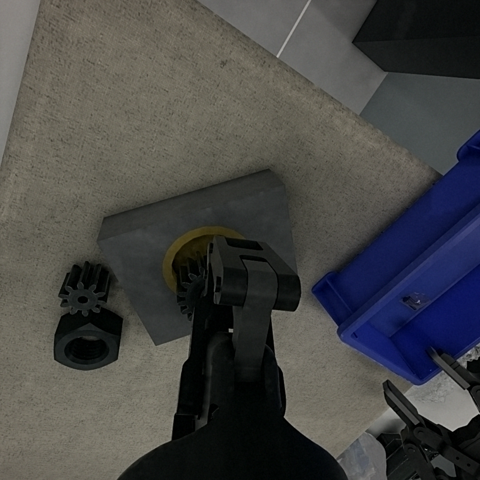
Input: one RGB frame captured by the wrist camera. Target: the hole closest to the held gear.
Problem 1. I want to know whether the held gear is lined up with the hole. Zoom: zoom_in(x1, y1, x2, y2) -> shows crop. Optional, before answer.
zoom_in(140, 200, 280, 340)
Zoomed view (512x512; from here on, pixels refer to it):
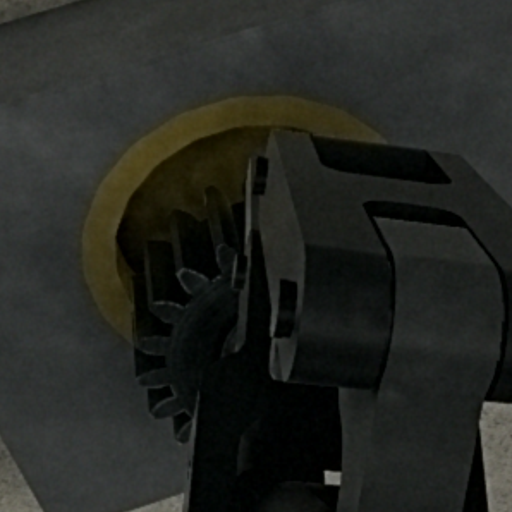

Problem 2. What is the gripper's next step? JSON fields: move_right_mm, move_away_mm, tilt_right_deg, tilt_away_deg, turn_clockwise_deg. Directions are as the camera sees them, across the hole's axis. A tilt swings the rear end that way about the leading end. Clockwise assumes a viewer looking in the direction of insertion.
{"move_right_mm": 0.0, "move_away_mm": -8.4, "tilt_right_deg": 0, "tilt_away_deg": 4, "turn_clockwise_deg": 0}
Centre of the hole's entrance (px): (255, 244)
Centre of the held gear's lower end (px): (266, 289)
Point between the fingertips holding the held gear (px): (285, 319)
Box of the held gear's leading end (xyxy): [131, 171, 396, 396]
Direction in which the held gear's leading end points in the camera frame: [-0.22, -0.44, 0.87]
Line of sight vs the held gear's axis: 35°
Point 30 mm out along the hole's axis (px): (282, 349)
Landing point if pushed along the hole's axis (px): (264, 279)
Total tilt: 4°
